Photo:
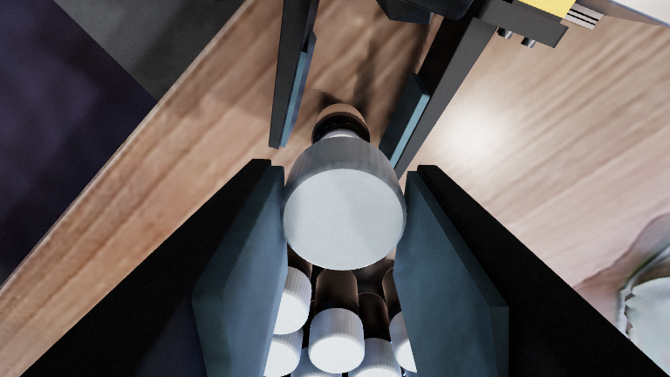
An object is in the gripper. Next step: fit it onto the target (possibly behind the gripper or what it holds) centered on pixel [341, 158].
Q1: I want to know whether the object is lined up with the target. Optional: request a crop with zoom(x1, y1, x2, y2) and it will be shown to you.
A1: zoom(270, 100, 430, 260)
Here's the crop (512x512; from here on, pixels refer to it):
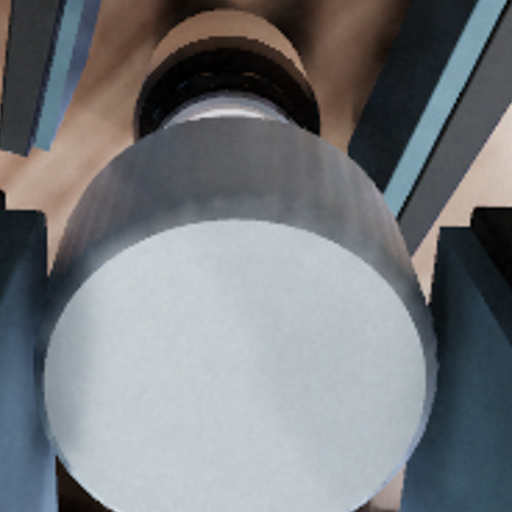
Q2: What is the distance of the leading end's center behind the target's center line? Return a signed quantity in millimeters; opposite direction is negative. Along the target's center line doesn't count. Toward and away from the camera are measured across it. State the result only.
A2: -2.1
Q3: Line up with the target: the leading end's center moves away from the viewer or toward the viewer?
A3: Away
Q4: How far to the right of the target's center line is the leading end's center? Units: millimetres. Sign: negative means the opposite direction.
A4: -0.2
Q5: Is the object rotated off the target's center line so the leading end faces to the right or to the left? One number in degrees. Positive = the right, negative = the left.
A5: 0
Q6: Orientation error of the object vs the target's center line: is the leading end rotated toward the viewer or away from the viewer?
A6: Toward
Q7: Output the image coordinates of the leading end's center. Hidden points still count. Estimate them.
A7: (230, 281)
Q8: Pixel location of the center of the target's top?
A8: (228, 185)
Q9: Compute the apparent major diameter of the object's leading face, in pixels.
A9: 346 px
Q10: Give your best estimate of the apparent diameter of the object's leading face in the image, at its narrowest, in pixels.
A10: 309 px
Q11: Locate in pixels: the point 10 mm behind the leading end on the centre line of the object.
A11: (232, 347)
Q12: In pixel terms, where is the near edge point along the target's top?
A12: (225, 107)
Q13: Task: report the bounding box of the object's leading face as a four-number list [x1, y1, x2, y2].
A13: [57, 113, 402, 424]
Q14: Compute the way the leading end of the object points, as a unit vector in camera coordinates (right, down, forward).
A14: [0.01, -0.46, 0.89]
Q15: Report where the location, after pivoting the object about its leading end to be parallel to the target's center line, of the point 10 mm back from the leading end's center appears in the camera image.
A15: (232, 339)
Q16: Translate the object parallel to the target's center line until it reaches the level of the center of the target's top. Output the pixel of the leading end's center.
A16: (226, 167)
